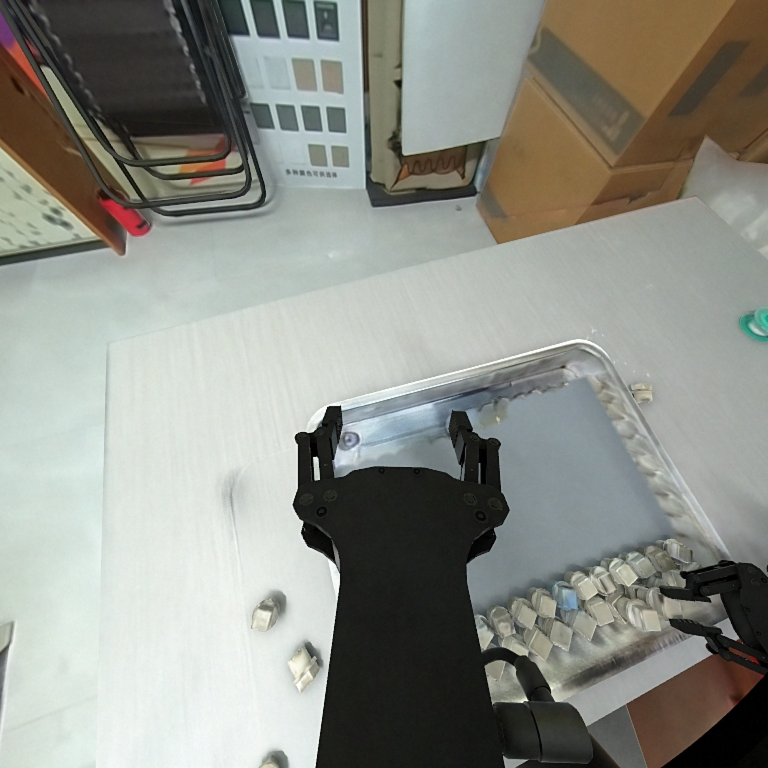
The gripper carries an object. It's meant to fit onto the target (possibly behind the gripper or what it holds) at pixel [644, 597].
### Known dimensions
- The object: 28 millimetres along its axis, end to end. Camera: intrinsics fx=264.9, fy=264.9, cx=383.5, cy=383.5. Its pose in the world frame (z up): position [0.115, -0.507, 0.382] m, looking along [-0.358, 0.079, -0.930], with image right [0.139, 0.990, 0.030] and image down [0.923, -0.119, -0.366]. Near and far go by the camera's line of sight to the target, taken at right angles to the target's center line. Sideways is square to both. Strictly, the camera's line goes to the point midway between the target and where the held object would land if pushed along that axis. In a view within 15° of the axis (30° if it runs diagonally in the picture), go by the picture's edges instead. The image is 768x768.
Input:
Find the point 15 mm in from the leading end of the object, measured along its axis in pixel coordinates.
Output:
(658, 602)
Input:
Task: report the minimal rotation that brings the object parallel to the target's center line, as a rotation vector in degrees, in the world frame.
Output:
[0, 2, 0]
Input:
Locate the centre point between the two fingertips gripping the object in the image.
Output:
(666, 607)
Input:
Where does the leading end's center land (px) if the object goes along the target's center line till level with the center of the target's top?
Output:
(642, 596)
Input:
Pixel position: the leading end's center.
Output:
(645, 597)
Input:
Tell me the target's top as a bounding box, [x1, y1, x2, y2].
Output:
[633, 586, 655, 608]
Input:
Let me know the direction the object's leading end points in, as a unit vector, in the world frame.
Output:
[0.03, 0.00, -1.00]
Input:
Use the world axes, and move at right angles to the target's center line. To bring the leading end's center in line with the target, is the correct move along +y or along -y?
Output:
+y
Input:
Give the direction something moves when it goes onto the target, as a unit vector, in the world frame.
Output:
[0.00, 0.00, -1.00]
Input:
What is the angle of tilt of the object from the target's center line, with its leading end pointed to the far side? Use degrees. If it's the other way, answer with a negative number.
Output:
1
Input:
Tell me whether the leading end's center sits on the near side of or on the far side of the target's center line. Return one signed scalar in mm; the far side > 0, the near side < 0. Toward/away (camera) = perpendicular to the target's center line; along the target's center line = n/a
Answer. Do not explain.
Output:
-2.3
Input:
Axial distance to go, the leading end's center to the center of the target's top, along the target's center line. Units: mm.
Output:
3.5 mm
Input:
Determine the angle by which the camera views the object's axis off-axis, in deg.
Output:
42
